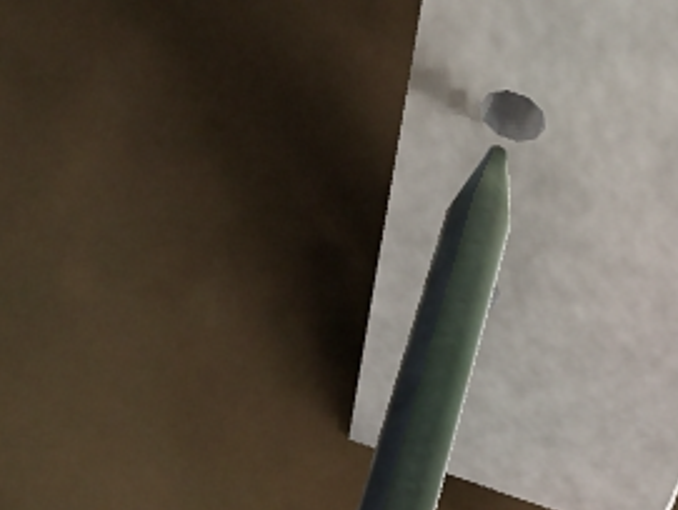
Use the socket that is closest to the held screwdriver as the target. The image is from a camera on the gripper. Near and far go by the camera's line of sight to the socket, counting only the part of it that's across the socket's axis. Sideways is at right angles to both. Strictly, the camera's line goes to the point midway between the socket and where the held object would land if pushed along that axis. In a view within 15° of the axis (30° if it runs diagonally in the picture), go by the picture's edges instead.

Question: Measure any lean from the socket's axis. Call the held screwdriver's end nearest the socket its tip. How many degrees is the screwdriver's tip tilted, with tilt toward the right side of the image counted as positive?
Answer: -6°
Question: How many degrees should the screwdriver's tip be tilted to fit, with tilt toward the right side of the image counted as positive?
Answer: 6°
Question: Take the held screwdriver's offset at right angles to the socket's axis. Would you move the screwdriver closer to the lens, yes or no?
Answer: Yes
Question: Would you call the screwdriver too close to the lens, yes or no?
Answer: No
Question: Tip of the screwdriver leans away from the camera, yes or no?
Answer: Yes
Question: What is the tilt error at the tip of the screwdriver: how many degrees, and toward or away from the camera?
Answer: 5° away from the camera
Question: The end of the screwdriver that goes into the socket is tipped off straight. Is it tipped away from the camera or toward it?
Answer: away
